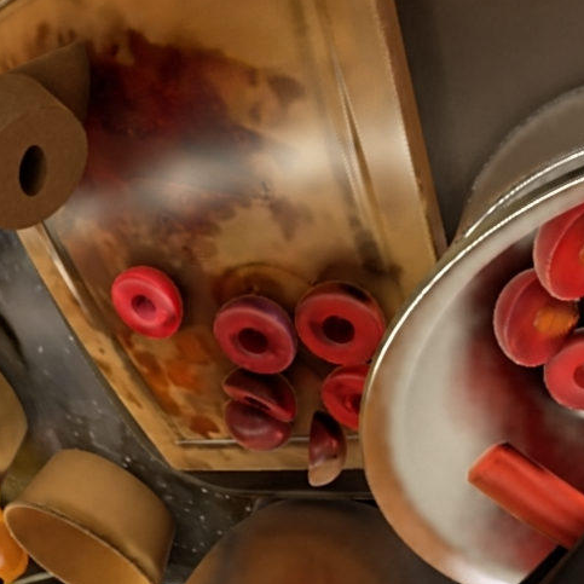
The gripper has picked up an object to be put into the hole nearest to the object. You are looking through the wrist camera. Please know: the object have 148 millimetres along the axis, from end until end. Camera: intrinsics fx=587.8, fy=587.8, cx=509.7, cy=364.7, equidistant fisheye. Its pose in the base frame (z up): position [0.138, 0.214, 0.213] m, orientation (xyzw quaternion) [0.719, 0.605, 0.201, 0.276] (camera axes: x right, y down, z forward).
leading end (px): (479, 458)
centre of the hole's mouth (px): (33, 171)
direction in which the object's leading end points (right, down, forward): [-0.81, -0.58, -0.11]
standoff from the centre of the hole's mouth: 148 mm
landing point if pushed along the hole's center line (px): (90, 140)
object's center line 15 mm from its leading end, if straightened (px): (534, 499)
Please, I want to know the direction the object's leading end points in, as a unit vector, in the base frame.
[-0.66, -0.71, -0.25]
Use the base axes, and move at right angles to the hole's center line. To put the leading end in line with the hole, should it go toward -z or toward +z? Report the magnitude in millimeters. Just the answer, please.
19 mm +z
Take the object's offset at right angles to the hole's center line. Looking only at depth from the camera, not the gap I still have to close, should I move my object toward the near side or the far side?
Toward the near side.
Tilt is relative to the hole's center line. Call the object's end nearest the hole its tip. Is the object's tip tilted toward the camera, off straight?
Yes.
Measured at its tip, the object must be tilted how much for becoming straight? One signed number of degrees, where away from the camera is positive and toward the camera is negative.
+9°
